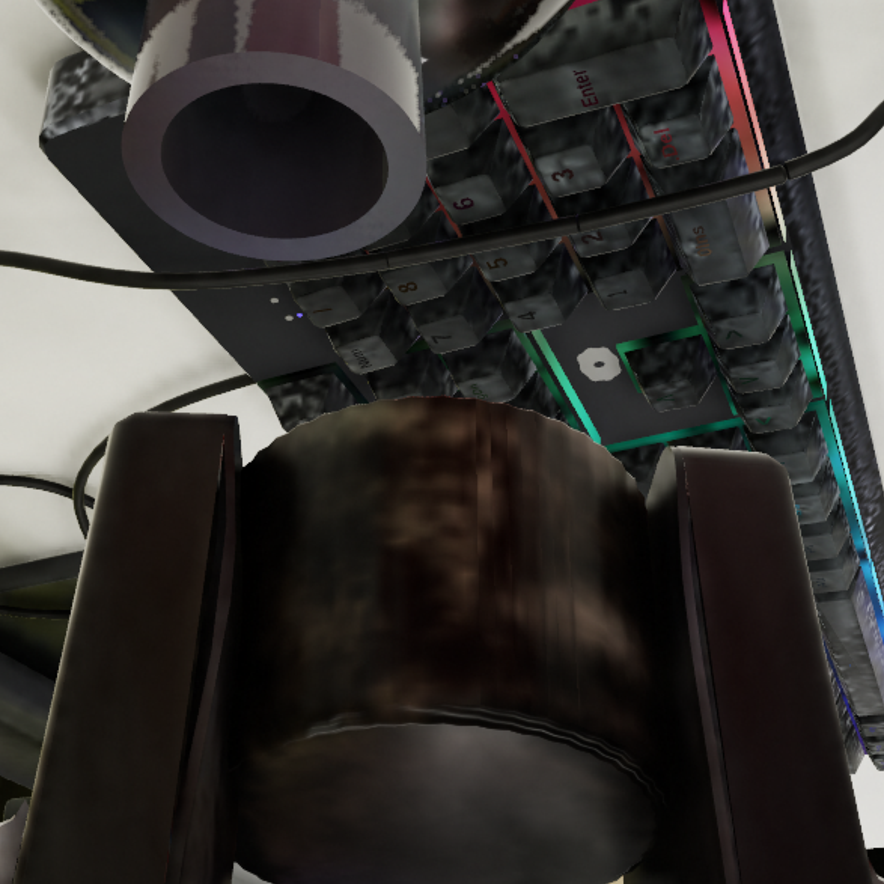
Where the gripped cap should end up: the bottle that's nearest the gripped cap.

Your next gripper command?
Swing the gripped cap's rear end 10° to the far side, pivoting on its leading end. Shift the gripped cap 11.9 mm left and 1.2 mm to the far side. Then push it straight on.
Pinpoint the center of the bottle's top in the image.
[274, 167]
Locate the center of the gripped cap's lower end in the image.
[434, 537]
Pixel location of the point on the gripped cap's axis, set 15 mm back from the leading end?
[432, 746]
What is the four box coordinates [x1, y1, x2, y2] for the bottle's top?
[122, 51, 427, 261]
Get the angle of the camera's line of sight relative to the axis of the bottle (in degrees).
49
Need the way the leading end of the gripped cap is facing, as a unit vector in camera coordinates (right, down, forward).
[0.02, -0.81, 0.59]
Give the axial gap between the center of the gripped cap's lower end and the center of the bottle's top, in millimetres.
30.4
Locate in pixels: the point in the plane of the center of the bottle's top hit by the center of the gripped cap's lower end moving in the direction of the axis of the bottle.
[438, 165]
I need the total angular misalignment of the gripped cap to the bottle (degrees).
10
